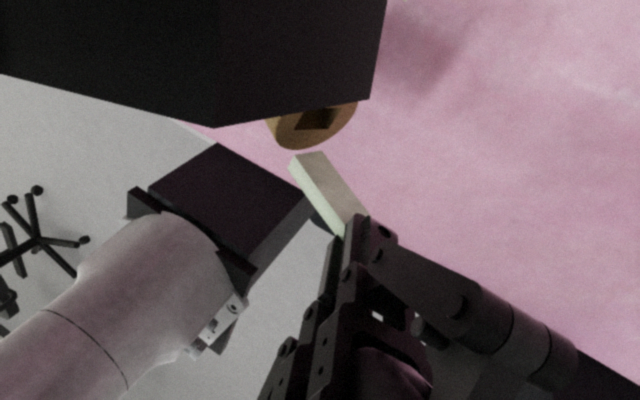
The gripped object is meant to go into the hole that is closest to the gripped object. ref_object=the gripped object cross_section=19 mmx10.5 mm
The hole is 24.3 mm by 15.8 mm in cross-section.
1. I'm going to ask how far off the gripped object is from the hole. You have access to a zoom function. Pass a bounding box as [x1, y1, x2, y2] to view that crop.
[230, 90, 390, 250]
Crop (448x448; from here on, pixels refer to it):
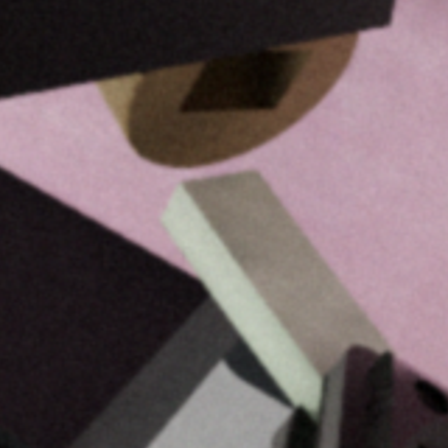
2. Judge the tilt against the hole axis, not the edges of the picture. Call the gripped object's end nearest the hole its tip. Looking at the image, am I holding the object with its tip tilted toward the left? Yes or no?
Yes
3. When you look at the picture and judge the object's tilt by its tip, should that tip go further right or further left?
The tip should go further right.
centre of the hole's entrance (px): [246, 81]
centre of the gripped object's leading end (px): [209, 194]
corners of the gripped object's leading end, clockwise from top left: [179, 181], [257, 169], [235, 206], [159, 220]
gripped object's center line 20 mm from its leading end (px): [271, 274]
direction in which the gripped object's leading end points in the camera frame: [-0.56, -0.74, 0.38]
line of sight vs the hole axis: 58.1°
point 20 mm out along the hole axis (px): [298, 162]
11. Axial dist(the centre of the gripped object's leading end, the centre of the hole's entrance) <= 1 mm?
no
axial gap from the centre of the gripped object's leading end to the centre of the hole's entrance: 15.7 mm
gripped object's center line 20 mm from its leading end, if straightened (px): [260, 281]
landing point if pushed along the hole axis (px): [171, 130]
